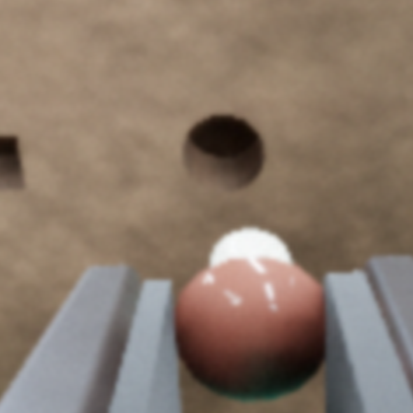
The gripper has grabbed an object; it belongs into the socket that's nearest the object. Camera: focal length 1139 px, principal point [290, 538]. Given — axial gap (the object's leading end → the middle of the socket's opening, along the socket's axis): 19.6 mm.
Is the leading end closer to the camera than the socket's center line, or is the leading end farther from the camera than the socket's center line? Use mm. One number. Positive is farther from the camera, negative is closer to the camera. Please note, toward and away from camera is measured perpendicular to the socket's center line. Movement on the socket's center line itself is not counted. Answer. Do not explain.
0.0
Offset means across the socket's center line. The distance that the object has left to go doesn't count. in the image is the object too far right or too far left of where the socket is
too far right
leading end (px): [250, 266]
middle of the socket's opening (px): [223, 155]
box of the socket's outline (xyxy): [182, 115, 264, 192]
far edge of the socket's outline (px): [225, 193]
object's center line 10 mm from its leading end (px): [253, 335]
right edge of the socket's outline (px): [264, 154]
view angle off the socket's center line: 26.4°
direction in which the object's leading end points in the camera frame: [-0.05, -0.70, 0.71]
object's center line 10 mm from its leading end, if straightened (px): [253, 336]
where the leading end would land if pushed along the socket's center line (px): [245, 155]
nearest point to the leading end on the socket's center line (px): [225, 266]
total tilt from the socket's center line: 0.6°
